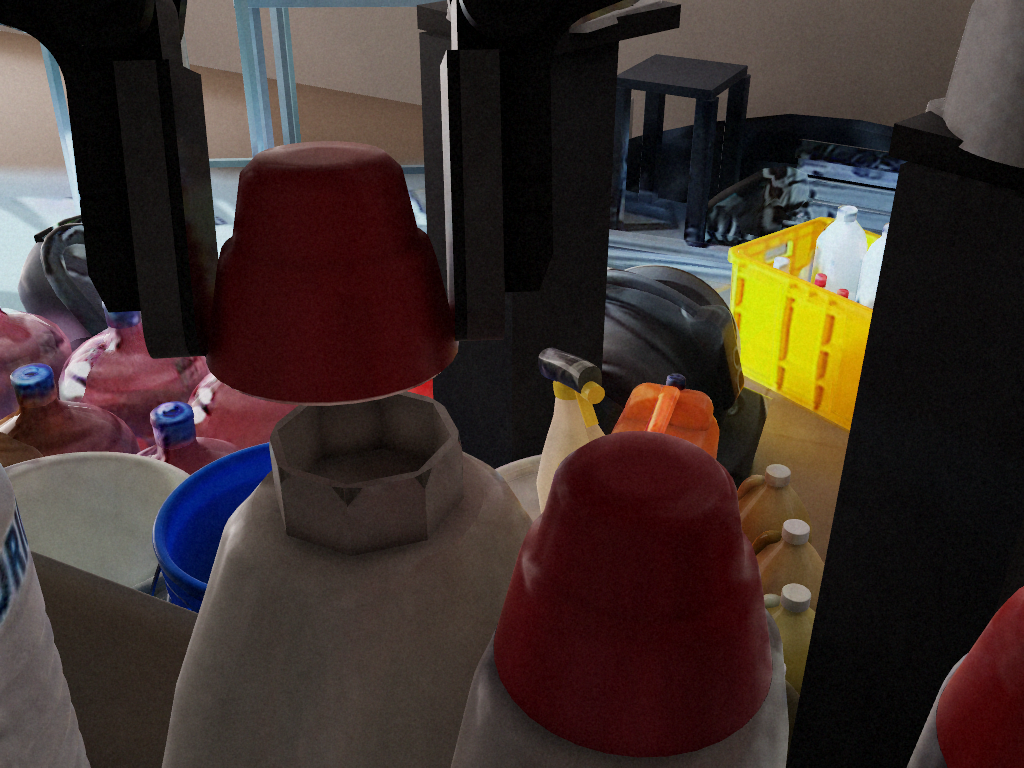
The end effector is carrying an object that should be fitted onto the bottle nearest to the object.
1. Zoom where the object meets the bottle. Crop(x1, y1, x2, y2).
crop(50, 60, 570, 580)
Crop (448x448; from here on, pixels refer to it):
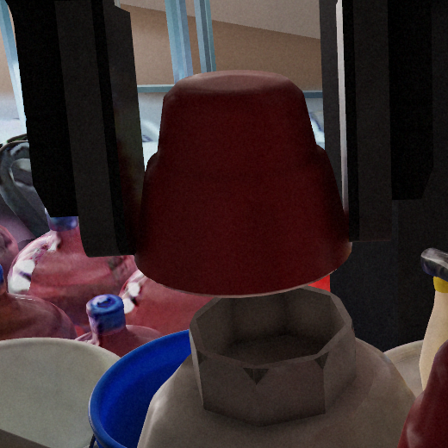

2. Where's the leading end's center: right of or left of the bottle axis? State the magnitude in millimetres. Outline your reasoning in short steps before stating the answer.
Leading end at (245, 253), bottle at (271, 321)
Gap along the axis ≈ 13.4 mm
Pushed straight on, it lands at (251, 321)
Its miss has a component of 19.6 px left
Scale that way ≈ 5.91 px/mm
Offset = 19.6 / 5.91 = 3.3 mm
So: 3.3 mm left
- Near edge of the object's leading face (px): (248, 300)
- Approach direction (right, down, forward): [0.00, 0.86, 0.50]
